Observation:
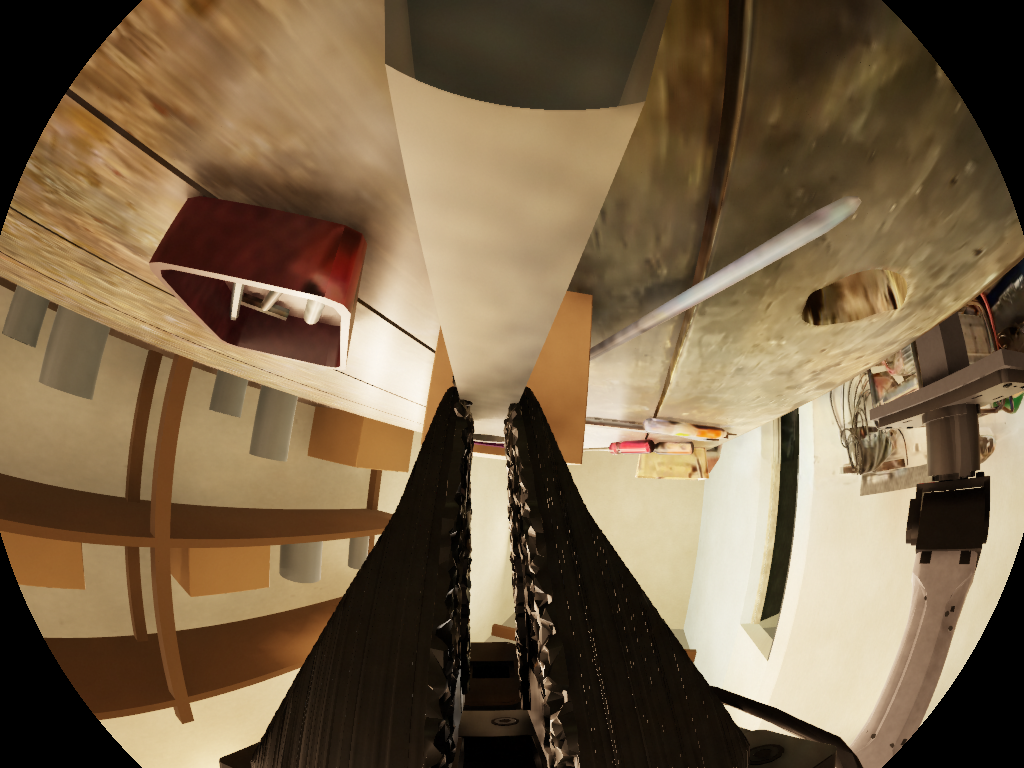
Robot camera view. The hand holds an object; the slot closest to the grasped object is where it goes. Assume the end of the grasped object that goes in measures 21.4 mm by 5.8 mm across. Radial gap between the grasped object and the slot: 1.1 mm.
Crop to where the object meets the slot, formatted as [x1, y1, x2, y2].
[380, 330, 590, 540]
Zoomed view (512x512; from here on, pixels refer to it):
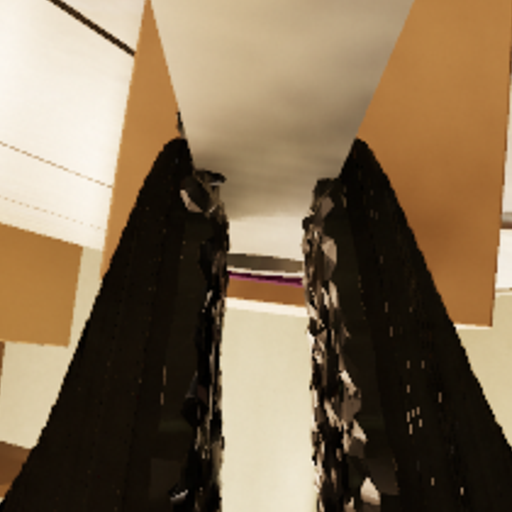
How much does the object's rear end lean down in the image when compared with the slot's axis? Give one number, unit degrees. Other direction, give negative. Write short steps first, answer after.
Leading end at (260, 253)
50 mm back along its center line: (268, 165)
If it were straight, that would be at (262, 197)
The difference has a component of 32.3 px up in the image
At about 12.17 px/mm, that's 32.3 / 12.17 = 2.7 mm
Its rear end leans asin(2.7 / 50) = 3° that way, so its leading end points down in the image
Answer: -3
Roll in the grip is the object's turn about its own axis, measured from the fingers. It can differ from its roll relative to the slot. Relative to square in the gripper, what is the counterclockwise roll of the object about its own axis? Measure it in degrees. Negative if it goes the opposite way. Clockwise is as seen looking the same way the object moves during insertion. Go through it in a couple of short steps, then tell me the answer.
Across its leading end, its midline runs from (218, 249) to (302, 256)
Square in the fingers, that would run from (218, 253) to (302, 252)
So it's rolled about 6° clockwise
Answer: -6
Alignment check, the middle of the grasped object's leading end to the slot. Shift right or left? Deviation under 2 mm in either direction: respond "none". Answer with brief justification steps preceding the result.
Leading end at (260, 253), slot at (305, 257)
Gap along the axis ≈ 4.6 mm
Pushed straight in, it lands at (260, 255)
Its miss has a component of 45.4 px left
Scale that way ≈ 7.1 px/mm
Offset = 45.4 / 7.1 = 6.4 mm
Answer: right
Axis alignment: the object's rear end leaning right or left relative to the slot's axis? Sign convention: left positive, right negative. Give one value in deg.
0
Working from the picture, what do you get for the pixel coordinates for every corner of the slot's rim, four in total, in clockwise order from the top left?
(226, 219), (391, 239), (385, 294), (219, 274)
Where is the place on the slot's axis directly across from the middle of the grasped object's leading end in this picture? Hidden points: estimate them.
(307, 254)
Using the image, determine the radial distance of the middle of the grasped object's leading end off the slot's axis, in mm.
6.4 mm
